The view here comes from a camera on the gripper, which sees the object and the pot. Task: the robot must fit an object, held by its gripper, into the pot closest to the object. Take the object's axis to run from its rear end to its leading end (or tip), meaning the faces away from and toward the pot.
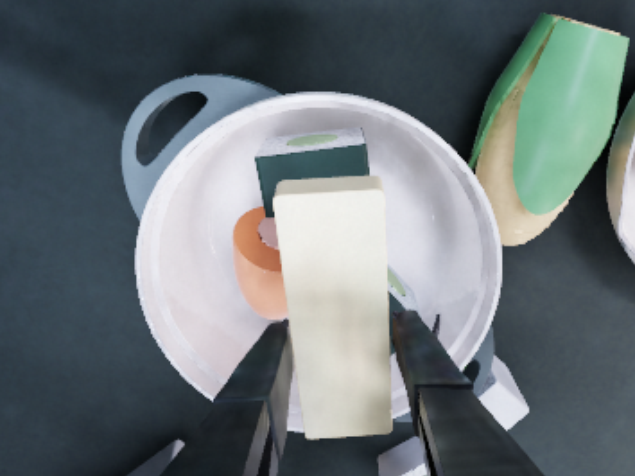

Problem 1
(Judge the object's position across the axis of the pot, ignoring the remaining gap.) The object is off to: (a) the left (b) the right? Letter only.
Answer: b
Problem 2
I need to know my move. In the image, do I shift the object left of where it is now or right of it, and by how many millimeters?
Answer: Left of it, 4.9 mm
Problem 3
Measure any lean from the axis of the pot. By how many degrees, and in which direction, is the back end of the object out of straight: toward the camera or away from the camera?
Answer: 7.2°, away from the camera
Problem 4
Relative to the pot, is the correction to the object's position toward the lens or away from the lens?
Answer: Away from the lens
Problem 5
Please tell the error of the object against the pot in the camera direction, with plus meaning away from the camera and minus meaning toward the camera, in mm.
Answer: -4.7 mm
